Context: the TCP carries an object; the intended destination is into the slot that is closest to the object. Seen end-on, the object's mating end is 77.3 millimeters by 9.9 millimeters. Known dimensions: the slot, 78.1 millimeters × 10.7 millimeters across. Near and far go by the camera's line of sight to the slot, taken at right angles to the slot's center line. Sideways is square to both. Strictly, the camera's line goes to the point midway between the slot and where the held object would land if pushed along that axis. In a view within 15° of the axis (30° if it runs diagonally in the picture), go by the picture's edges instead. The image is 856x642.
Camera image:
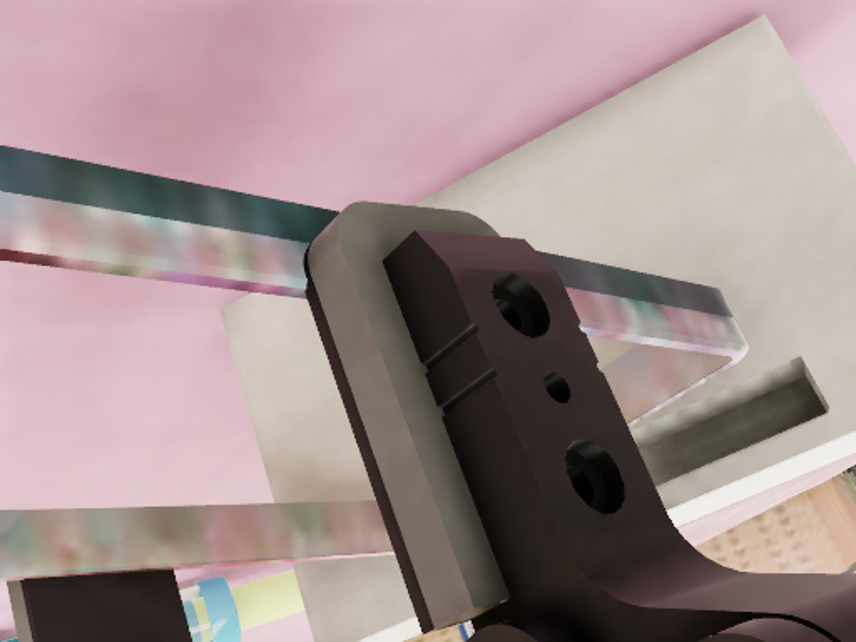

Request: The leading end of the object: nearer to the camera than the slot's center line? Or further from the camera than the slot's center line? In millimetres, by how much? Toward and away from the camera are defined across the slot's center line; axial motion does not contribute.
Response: Further, 4.3 mm
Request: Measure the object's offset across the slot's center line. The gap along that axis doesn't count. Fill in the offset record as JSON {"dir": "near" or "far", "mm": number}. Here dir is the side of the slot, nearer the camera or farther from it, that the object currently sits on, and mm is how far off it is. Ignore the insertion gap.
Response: {"dir": "far", "mm": 4.3}
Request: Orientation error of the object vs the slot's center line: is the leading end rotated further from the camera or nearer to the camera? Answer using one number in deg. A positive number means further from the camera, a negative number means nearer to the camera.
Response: -21
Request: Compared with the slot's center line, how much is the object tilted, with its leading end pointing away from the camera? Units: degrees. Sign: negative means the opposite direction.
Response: -21
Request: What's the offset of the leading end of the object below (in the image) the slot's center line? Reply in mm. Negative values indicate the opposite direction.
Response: -1.2
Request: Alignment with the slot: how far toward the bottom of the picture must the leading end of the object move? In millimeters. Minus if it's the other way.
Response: 1.2
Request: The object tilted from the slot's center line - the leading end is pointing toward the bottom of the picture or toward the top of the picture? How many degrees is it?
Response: Up, 16°
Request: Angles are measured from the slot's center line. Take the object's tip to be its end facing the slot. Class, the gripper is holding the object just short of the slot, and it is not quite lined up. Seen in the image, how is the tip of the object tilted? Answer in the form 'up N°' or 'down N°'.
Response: up 16°
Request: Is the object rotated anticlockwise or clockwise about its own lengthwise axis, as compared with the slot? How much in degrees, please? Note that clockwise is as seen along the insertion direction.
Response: Clockwise, 1°
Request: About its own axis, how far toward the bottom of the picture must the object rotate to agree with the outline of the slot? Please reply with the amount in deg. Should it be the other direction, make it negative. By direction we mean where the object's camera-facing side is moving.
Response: -1
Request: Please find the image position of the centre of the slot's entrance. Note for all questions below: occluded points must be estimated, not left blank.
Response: (607, 474)
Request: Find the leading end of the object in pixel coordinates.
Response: (554, 439)
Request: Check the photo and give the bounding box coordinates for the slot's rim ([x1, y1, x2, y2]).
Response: [410, 355, 830, 584]
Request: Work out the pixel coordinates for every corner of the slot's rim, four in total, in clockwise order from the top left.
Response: (410, 530), (801, 355), (830, 411), (428, 584)
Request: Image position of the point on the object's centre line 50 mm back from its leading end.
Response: (297, 425)
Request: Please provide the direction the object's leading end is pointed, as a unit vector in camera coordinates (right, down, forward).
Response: [0.74, 0.11, 0.66]
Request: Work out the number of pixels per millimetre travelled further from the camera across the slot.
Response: 5.5
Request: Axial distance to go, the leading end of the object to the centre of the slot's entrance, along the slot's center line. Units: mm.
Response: Unclear from nearly end-on: roughly 20 to 40 mm. A side view would settle it.
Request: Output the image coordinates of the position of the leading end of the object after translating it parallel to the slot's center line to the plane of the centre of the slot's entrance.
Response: (589, 458)
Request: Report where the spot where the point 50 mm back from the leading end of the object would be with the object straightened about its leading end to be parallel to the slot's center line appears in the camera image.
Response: (437, 378)
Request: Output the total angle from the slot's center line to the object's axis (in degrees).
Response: 26°
